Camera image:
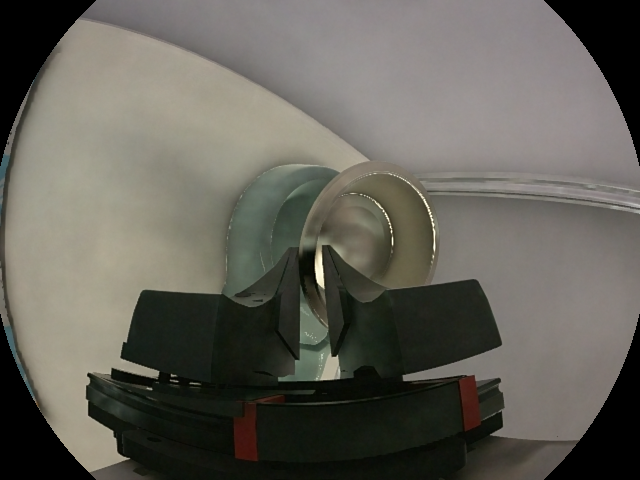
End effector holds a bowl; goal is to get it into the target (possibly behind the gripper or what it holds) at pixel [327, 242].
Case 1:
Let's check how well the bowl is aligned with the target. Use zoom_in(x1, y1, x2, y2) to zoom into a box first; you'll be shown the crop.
zoom_in(250, 110, 460, 320)
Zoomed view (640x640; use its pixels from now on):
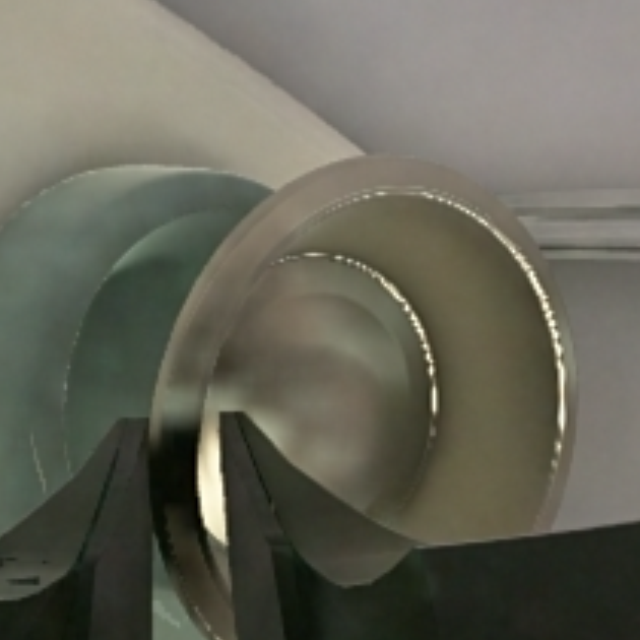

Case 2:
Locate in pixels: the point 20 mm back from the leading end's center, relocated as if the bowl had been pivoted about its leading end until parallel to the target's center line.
(373, 426)

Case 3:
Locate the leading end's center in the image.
(317, 417)

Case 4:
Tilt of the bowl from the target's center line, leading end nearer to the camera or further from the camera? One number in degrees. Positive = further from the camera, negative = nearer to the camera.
15

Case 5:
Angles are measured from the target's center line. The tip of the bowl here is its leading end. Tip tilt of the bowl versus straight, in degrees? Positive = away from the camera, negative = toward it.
+15°

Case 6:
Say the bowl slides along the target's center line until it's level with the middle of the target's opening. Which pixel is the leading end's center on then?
(239, 403)

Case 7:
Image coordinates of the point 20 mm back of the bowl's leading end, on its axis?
(360, 427)

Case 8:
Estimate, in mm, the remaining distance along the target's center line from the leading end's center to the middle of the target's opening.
32.9 mm

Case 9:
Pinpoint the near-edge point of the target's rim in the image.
(65, 373)

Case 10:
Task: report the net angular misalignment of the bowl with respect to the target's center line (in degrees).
15
